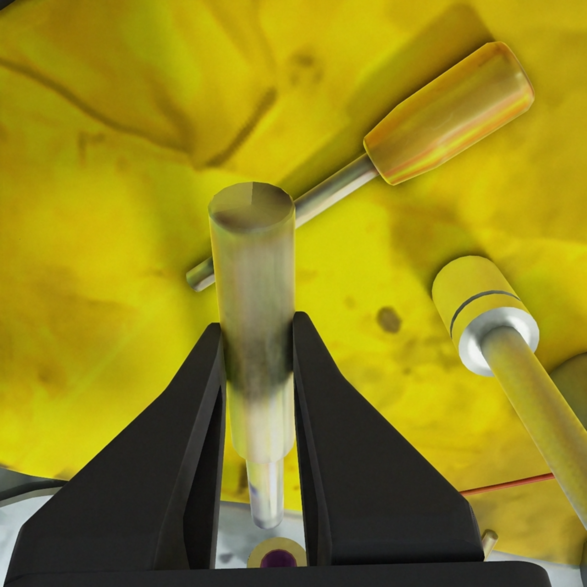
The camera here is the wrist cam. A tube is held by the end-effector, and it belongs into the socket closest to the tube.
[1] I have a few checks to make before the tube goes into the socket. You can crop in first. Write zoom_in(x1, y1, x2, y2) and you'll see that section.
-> zoom_in(170, 407, 350, 587)
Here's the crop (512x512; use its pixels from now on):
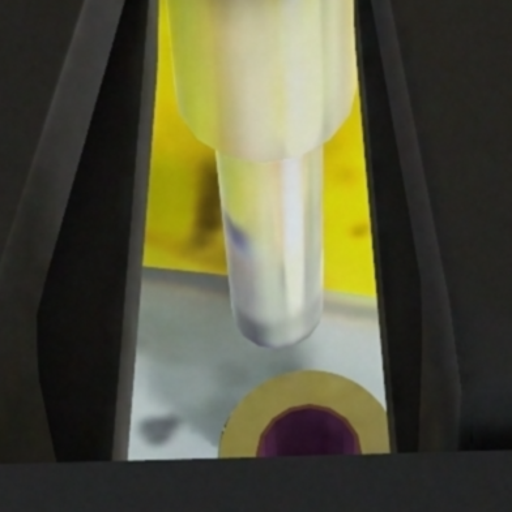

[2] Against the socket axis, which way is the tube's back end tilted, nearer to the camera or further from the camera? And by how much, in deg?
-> 1° further

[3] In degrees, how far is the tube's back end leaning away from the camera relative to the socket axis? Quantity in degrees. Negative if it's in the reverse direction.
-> 1

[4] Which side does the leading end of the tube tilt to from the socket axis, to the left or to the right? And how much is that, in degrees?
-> 1° right

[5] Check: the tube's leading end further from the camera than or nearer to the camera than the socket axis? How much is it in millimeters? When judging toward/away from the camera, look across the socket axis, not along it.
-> 6.0 mm further

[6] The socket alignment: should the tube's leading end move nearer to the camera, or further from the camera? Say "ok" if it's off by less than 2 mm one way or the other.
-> nearer
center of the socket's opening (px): [309, 454]
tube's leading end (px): [277, 309]
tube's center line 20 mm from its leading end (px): [272, 207]
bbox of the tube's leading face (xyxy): [231, 268, 323, 351]
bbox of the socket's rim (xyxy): [261, 409, 356, 501]
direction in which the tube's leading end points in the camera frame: [0.00, 0.74, 0.67]
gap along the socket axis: 22.3 mm
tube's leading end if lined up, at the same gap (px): [307, 360]
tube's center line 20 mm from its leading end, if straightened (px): [274, 211]
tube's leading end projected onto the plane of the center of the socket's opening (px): [280, 405]
